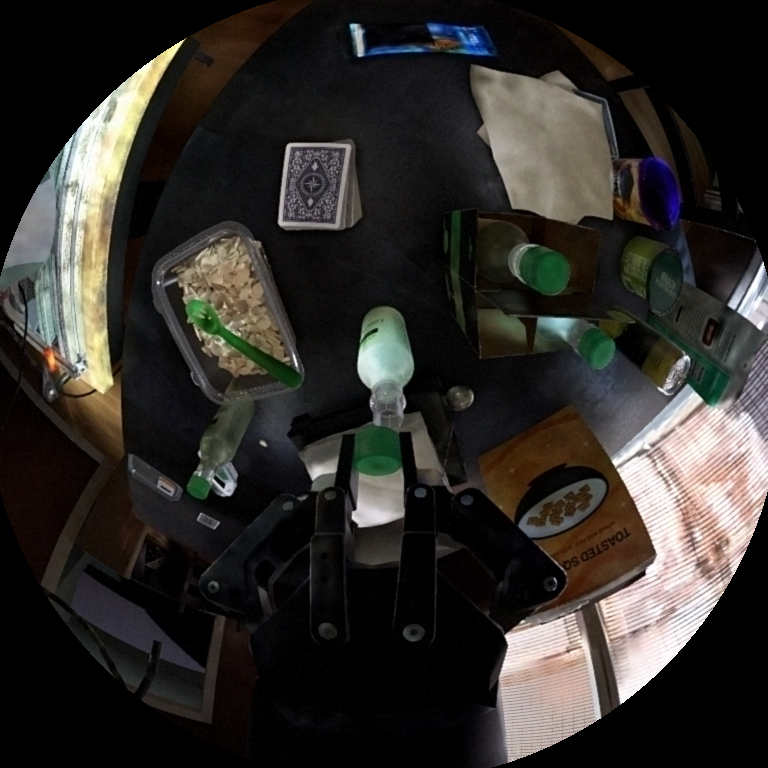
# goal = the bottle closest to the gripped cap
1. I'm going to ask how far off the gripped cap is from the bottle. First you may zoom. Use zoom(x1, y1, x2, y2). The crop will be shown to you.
zoom(320, 330, 470, 480)
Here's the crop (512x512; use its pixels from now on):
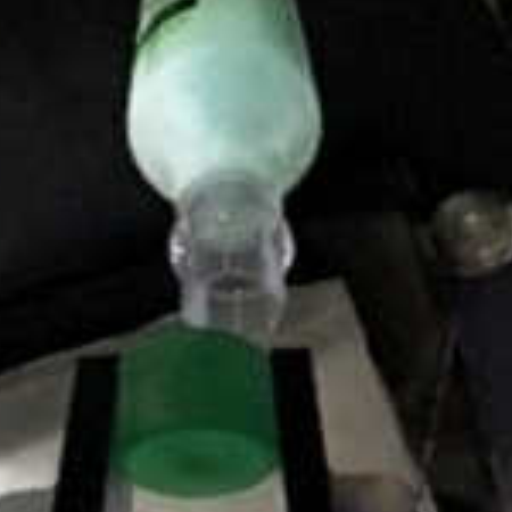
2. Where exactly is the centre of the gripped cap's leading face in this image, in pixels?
(195, 367)
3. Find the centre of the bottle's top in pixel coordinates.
(233, 308)
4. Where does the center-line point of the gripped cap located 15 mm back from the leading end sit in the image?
(197, 449)
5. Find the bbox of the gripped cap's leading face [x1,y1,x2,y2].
[118, 321, 273, 407]
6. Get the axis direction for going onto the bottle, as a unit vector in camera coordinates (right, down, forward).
[-0.02, -0.57, 0.82]
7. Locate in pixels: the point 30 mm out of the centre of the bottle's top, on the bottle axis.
(239, 428)
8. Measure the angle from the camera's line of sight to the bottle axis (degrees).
43°
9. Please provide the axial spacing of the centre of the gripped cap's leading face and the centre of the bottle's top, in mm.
27.7 mm
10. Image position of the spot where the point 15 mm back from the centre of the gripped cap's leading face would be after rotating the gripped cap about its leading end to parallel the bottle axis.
(196, 439)
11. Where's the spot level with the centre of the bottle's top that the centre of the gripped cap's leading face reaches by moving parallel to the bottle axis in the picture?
(195, 258)
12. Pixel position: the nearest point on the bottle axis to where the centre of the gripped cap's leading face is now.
(239, 418)
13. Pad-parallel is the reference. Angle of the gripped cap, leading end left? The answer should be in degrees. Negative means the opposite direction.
0
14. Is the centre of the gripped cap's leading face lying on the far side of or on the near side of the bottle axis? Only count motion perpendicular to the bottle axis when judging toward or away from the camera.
Near side
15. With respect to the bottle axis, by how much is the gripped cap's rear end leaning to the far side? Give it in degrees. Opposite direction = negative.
10
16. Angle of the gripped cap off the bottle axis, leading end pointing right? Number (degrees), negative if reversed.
0
